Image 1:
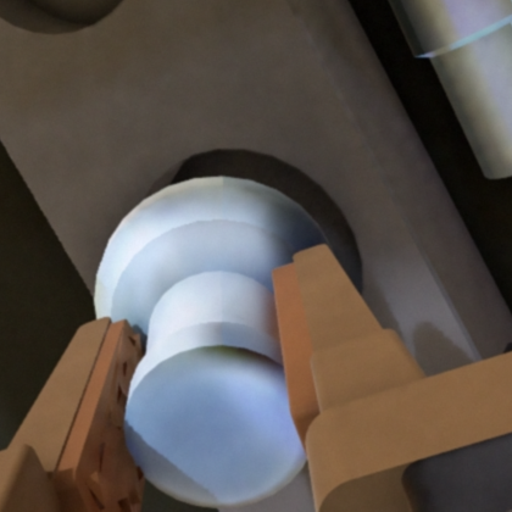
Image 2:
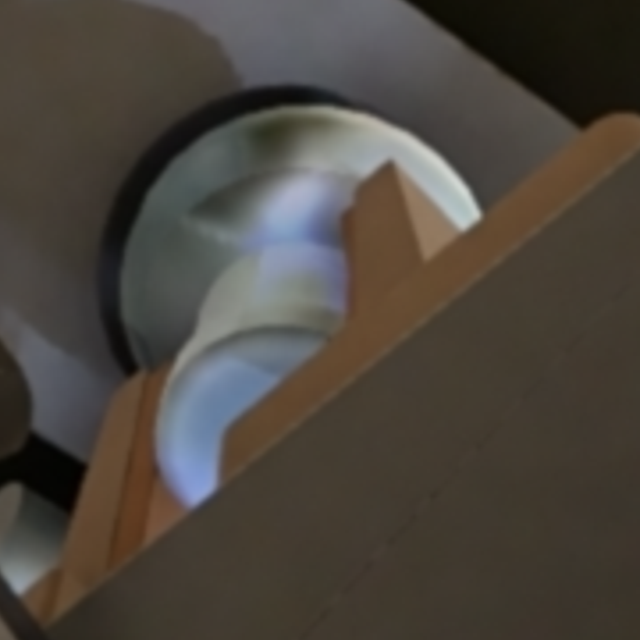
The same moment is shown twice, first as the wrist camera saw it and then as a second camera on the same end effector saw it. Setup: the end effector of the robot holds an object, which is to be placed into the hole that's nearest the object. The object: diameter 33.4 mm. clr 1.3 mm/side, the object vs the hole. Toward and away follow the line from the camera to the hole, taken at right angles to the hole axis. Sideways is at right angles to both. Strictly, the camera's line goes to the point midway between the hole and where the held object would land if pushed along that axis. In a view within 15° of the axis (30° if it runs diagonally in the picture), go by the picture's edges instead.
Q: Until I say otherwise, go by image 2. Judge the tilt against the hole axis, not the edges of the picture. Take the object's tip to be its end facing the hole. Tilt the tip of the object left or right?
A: Left

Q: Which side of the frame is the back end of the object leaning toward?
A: Left

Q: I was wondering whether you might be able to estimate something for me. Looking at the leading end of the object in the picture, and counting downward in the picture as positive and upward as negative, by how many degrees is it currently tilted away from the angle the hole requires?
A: -10°

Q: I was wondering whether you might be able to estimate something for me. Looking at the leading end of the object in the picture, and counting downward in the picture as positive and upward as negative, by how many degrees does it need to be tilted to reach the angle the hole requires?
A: +10°
